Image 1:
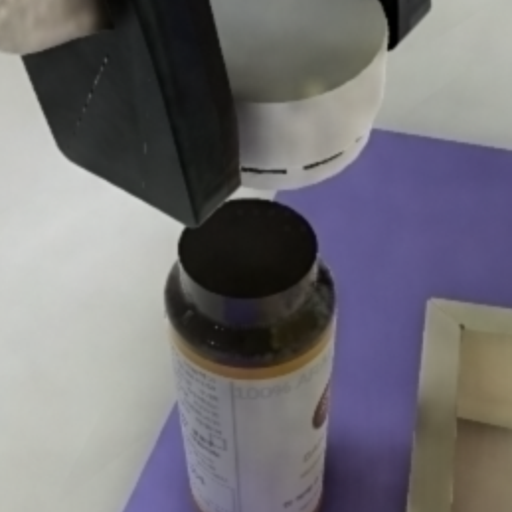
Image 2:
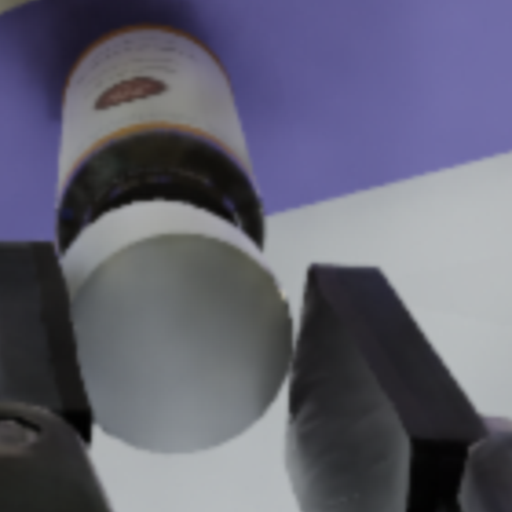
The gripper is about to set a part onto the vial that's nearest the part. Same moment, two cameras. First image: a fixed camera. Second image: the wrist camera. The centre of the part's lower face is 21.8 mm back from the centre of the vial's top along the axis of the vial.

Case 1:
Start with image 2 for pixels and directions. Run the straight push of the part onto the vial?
No. Tilt the part's rear end 7 deg left and 4 deg farther from the camera, pivoting on its leading end. Shift the part 1.0 mm right and 3.8 mm farther from the camera. Then guide it straight on.
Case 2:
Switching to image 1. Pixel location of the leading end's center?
(275, 119)
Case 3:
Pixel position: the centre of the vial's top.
(246, 245)
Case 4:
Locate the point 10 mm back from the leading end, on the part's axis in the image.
(275, 52)
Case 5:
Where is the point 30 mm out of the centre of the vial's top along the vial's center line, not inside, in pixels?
(237, 55)
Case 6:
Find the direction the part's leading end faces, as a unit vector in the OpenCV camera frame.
[0.20, 0.57, 0.80]
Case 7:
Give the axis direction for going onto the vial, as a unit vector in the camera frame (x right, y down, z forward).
[0.18, 0.68, 0.71]
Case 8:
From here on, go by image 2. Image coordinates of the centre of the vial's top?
(162, 261)
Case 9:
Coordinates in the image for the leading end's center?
(156, 302)
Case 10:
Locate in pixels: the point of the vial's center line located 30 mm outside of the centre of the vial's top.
(173, 371)
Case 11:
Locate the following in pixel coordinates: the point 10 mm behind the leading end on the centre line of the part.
(171, 333)
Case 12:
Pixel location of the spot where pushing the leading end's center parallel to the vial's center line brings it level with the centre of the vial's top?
(150, 229)
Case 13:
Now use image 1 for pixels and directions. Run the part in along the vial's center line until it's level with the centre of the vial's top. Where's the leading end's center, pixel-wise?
(276, 250)
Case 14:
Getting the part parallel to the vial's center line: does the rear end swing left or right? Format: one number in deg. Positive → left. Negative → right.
0
